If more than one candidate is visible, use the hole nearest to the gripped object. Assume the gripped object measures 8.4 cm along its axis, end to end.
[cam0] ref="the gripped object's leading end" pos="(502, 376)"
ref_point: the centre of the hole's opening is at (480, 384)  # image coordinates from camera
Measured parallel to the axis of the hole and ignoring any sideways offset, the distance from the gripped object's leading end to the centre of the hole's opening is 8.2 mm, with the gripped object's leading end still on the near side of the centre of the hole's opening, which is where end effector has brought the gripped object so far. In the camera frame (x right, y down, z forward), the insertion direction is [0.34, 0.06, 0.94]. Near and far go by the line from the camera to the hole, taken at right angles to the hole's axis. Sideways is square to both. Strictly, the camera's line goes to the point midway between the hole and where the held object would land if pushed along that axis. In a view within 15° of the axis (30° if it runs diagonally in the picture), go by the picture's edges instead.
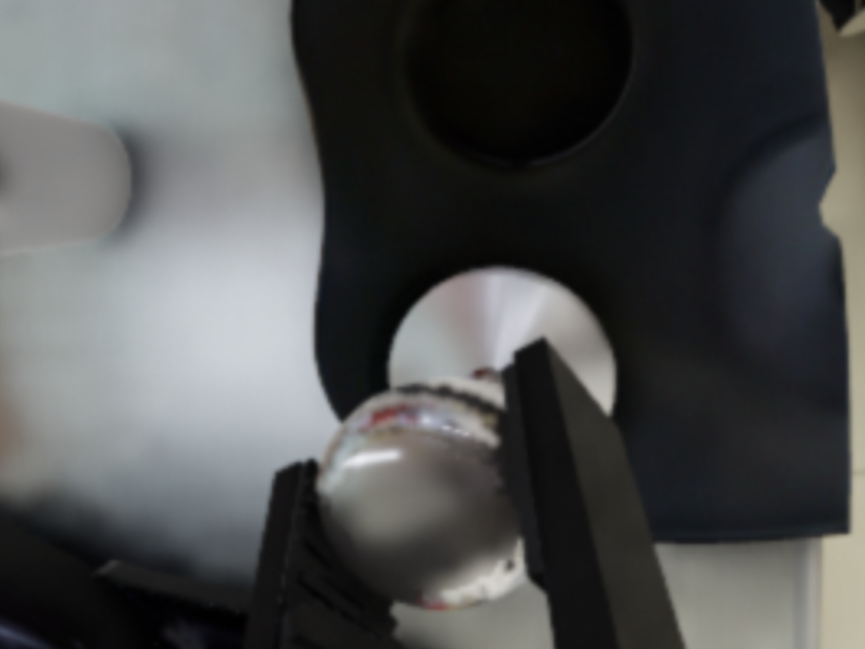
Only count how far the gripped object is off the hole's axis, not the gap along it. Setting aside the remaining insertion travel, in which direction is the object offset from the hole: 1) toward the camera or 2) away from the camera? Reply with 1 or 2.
1

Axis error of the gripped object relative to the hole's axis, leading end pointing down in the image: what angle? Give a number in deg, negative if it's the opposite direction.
-10.3

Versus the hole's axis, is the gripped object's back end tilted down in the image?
yes

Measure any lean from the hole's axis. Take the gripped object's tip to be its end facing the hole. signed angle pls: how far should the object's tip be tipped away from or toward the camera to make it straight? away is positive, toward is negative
-5.5°

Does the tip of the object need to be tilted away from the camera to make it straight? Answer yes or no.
no
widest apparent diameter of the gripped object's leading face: 223 px
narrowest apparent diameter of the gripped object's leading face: 207 px
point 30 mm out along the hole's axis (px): (435, 409)
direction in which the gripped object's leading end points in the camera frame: [0.17, -0.04, 0.98]
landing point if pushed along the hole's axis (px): (512, 370)
